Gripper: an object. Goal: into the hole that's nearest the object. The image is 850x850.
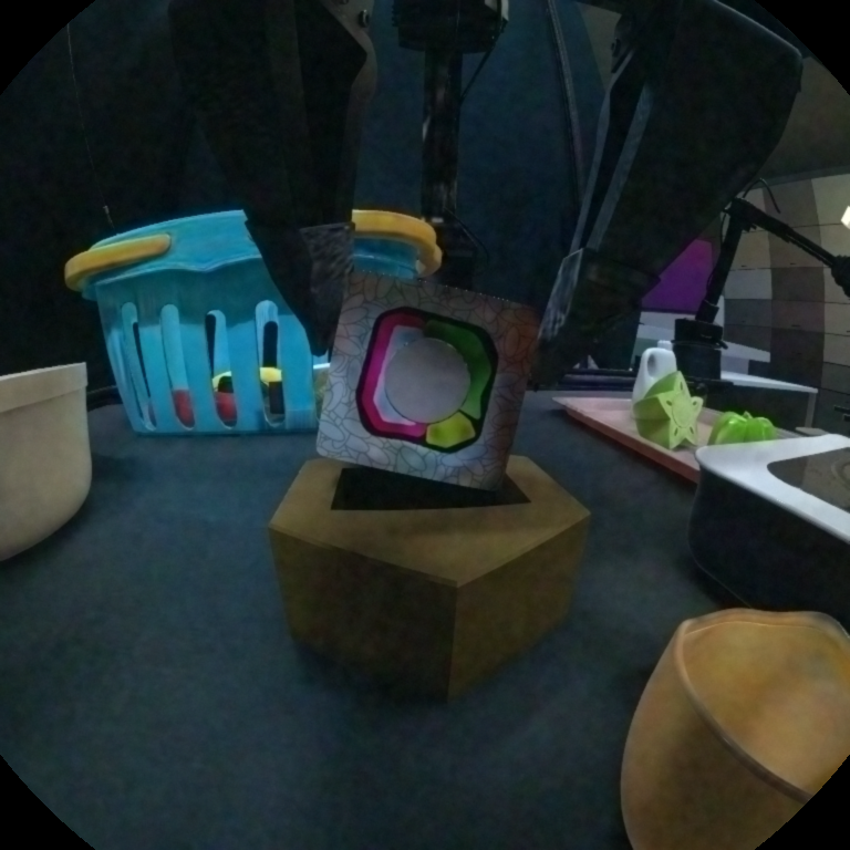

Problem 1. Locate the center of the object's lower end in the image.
(409, 461)
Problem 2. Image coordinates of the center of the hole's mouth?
(427, 484)
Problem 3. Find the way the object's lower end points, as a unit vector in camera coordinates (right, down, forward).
[-0.21, 0.97, 0.15]
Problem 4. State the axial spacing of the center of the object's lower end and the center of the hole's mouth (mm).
4.1 mm
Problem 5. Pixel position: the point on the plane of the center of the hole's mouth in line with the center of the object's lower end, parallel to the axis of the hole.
(409, 478)
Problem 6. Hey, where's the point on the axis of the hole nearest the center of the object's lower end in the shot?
(427, 466)
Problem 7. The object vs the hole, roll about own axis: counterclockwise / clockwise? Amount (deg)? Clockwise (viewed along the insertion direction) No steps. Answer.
Clockwise, 7.0 deg
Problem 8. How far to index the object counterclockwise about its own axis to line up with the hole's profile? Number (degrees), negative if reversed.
7.0
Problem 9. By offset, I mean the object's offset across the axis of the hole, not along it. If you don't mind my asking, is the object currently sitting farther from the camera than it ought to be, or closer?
farther
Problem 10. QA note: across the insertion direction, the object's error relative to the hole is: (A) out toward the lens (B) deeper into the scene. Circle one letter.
B
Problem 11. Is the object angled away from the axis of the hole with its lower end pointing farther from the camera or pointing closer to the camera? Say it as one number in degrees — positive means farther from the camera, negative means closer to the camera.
-4.2
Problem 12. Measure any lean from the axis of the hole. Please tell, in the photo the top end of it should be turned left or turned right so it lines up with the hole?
left
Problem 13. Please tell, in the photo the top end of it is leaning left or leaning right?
right
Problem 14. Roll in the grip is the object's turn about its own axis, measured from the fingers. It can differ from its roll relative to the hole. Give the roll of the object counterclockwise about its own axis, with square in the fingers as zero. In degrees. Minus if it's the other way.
8.2
